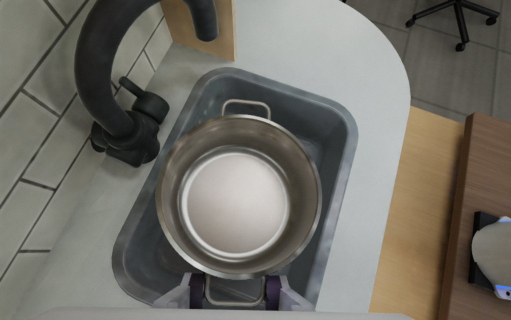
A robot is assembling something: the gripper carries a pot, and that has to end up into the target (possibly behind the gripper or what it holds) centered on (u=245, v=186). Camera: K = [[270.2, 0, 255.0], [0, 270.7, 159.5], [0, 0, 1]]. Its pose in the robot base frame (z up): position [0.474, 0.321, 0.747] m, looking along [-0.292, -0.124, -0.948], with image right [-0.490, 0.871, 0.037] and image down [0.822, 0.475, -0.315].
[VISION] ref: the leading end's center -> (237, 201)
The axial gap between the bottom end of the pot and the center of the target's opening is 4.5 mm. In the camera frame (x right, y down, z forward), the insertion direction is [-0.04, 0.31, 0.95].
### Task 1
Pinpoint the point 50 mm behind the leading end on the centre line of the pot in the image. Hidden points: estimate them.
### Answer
(241, 190)

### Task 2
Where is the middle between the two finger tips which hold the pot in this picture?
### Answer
(235, 282)

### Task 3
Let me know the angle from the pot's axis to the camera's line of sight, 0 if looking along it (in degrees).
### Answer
10°

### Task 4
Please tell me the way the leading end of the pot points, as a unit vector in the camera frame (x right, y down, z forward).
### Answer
[-0.12, 0.31, 0.94]

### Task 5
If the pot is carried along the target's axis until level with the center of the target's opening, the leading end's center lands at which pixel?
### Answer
(237, 202)

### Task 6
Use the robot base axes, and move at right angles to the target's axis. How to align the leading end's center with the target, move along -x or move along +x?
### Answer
-x

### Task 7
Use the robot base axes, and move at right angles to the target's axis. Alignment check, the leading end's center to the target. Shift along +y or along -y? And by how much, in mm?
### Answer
-y, 1.0 mm

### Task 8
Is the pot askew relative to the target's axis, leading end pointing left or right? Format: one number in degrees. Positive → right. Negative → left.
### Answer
-5

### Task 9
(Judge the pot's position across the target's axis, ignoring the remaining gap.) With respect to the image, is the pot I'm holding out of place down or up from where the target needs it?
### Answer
down

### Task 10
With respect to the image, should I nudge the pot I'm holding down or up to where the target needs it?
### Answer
up

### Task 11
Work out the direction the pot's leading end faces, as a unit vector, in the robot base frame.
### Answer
[0.03, -0.08, -1.00]

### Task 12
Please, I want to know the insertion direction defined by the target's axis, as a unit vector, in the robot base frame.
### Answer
[0.00, 0.00, -1.00]

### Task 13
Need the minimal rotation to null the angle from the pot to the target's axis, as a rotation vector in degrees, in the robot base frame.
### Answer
[4, 2, 0]
